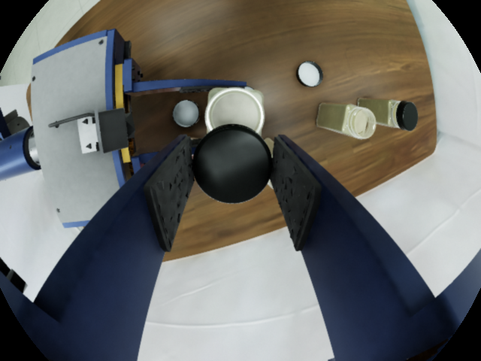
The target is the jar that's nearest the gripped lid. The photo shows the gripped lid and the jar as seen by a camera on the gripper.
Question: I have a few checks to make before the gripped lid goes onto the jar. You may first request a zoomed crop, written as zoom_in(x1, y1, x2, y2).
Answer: zoom_in(140, 30, 340, 230)
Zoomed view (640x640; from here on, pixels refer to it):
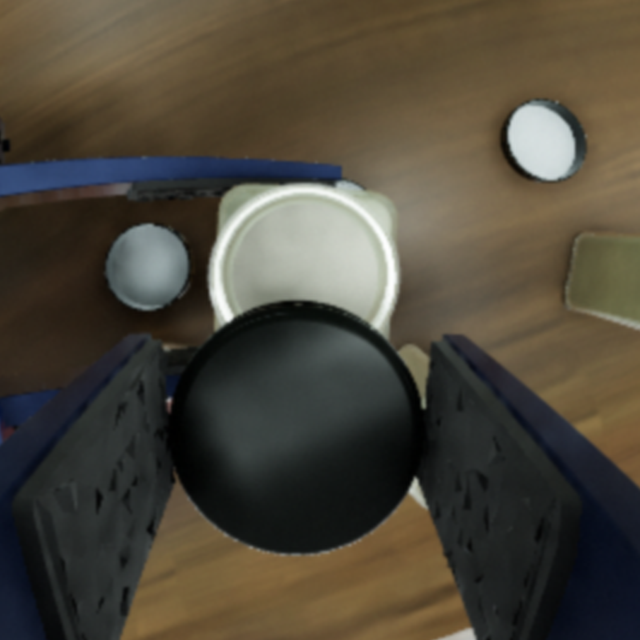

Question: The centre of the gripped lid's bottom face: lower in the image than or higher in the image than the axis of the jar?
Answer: Lower

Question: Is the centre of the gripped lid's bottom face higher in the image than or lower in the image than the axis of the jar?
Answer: Lower

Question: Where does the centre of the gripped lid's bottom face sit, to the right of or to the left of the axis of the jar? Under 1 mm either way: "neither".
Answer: Left

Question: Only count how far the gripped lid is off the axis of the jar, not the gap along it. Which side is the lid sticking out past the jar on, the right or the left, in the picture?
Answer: left

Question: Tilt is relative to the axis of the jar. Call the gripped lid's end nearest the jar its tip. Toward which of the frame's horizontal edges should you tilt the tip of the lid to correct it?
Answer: Toward the top edge

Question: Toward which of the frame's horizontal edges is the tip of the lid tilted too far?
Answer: Toward the bottom edge
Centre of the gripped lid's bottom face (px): [297, 421]
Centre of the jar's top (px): [304, 278]
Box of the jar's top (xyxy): [211, 185, 398, 369]

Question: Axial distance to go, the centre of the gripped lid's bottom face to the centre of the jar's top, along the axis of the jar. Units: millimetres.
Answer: Unclear from nearly end-on: probably 12 to 24 mm. A side view would settle it.
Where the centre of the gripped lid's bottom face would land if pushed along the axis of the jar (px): [298, 398]
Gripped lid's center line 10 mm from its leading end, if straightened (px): [295, 439]
